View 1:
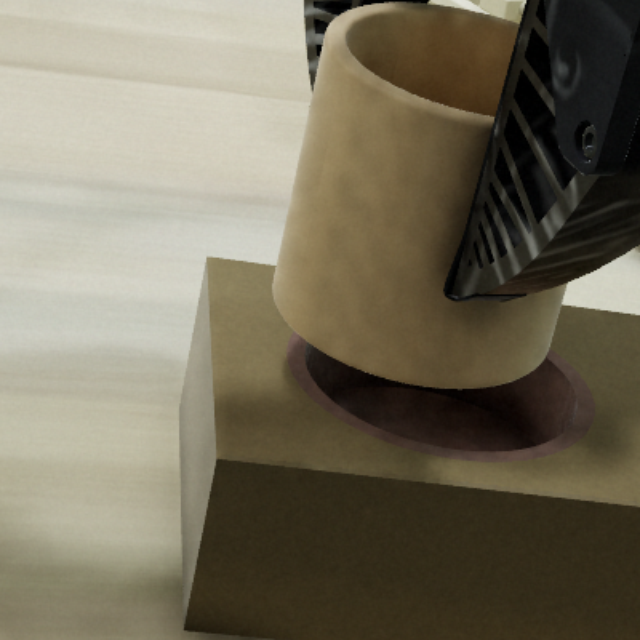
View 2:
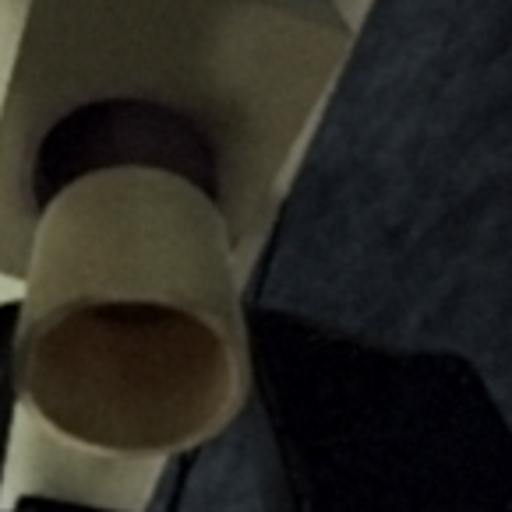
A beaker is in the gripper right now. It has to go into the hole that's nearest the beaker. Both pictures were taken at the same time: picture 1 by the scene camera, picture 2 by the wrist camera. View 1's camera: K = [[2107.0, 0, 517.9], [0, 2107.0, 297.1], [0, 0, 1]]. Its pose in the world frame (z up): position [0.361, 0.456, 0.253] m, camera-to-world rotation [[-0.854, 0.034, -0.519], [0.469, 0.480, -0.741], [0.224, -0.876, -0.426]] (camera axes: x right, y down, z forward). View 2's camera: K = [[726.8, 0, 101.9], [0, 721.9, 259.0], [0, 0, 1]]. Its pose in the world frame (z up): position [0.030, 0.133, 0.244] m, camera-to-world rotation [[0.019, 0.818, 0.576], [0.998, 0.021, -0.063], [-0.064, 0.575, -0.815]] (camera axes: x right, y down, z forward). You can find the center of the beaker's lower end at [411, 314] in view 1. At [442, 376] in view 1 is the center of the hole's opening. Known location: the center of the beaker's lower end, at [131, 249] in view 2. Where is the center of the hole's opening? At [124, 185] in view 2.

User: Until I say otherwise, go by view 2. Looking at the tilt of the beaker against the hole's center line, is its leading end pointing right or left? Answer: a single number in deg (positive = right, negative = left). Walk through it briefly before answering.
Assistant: Leading end at [131, 249]
50 mm back along its center line: [130, 362]
If it were straight, that would be at [124, 361]
The difference has a component of 5.7 px right
At about 4.03 px/mm, that's 5.7 / 4.03 = 1.4 mm
Its back end leans asin(1.4 / 50) = 2° that way, so its leading end points left
So: -2
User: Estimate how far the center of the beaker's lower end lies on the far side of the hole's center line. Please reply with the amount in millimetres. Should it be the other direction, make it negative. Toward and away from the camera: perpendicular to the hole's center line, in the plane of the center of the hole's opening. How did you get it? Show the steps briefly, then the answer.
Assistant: View 2: leading end at [131, 249], hole at [124, 185]
View 1: leading end at [411, 314], hole at [442, 376]
Let g be the gap along the axis, d the offset away from view 2's camera, and s the offset to the right in view 2
s ≈ 3.3 mm
In view 2 it looks 19.1 mm out along the axis: 0.49 g + 0.87 d - 0.01 s = 19.1
In view 1 it looks 10.8 mm out along the axis: 0.88 g - 0.23 d - 0.4 s = 10.8
Solving: g = 17.0 mm, d = 12.4 mm
So: 12.4
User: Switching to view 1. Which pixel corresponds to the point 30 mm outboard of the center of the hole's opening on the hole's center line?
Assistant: [472, 251]
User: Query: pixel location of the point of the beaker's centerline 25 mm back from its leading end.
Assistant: [438, 207]
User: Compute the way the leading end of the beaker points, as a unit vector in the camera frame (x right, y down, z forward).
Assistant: [-0.23, 0.86, 0.45]
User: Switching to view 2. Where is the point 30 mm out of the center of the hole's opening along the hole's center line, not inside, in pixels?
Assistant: [120, 238]
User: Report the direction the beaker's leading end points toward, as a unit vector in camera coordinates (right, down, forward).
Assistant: [0.04, -0.58, 0.81]
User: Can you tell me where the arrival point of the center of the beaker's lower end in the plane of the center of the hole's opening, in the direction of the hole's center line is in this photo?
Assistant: [132, 219]
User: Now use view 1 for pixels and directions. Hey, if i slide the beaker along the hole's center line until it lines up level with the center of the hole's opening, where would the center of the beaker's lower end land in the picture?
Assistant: [395, 386]
